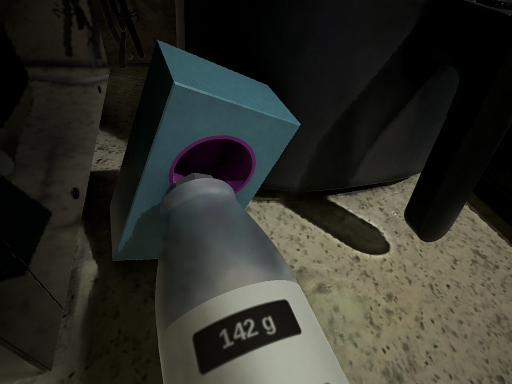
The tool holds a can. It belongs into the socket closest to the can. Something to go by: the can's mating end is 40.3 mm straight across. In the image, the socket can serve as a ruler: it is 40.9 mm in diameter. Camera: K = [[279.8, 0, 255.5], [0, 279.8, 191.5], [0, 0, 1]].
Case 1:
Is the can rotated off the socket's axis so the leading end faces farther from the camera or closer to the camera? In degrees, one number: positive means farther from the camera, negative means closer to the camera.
0

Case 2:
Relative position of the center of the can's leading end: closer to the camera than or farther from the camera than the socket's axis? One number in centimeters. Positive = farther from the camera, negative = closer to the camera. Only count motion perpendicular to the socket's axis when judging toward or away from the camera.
0.47

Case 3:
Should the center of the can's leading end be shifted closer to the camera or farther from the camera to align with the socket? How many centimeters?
0.47 cm closer
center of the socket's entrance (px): (214, 172)
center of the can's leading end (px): (194, 191)
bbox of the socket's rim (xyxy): [172, 138, 252, 201]
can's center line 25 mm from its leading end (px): (206, 229)
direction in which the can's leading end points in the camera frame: [-0.36, -0.69, 0.62]
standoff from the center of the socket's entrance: 0.28 cm
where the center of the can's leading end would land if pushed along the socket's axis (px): (193, 187)
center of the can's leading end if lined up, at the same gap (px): (216, 176)
